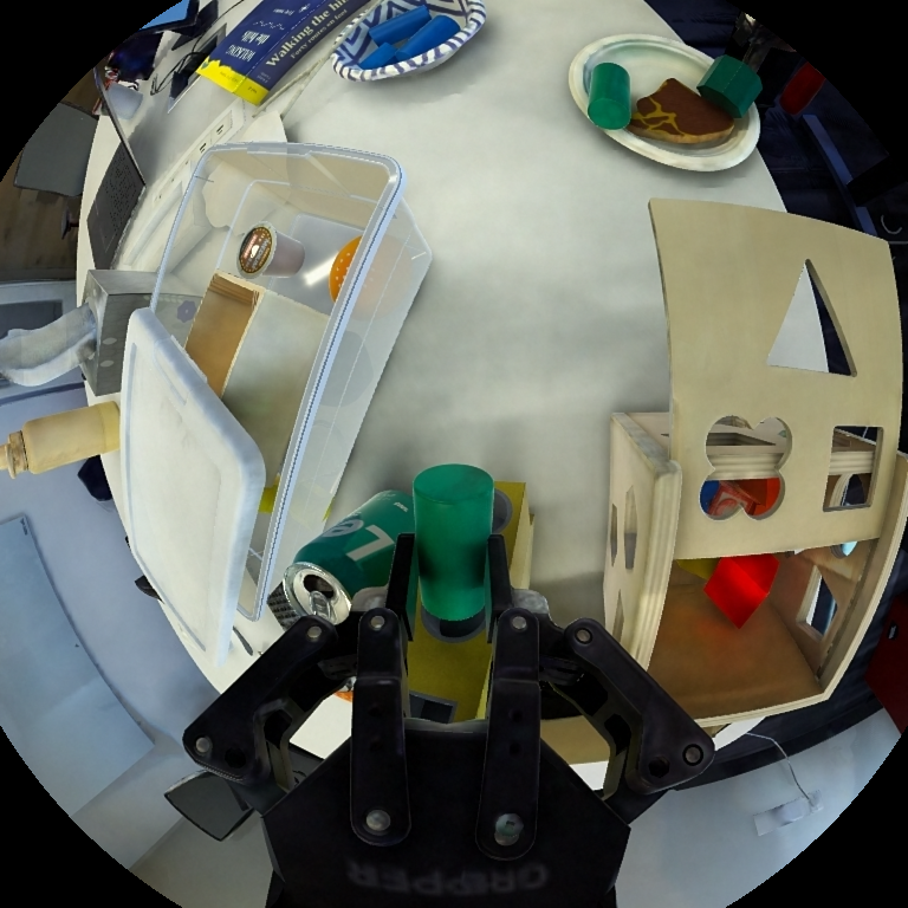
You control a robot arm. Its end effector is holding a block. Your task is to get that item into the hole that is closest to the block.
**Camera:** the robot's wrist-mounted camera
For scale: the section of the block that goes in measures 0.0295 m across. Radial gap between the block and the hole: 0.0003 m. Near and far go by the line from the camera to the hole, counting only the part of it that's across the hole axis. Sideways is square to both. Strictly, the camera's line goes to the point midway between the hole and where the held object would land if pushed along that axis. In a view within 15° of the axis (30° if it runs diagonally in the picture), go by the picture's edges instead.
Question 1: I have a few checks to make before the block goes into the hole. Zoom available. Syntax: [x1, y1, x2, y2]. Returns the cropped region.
[290, 450, 550, 710]
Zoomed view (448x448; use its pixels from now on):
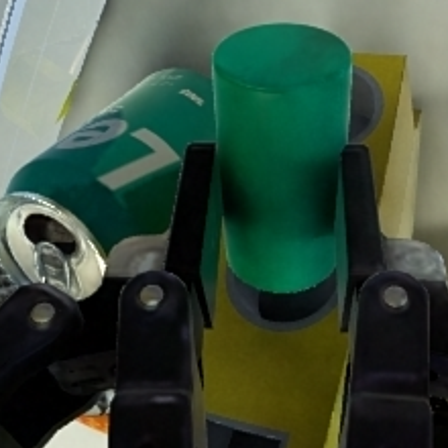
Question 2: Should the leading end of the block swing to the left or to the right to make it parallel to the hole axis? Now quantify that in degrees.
right, 20.8 degrees
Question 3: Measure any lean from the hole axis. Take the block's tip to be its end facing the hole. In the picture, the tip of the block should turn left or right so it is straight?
right
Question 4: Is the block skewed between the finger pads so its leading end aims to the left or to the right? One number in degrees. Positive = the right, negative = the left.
+0.6
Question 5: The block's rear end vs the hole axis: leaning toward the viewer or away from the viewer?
away
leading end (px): (283, 252)
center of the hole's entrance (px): (286, 271)
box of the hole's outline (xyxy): [234, 223, 340, 322]
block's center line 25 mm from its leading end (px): (282, 180)
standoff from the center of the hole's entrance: 13.8 mm
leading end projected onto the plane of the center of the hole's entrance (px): (294, 269)
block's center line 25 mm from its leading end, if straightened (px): (258, 213)
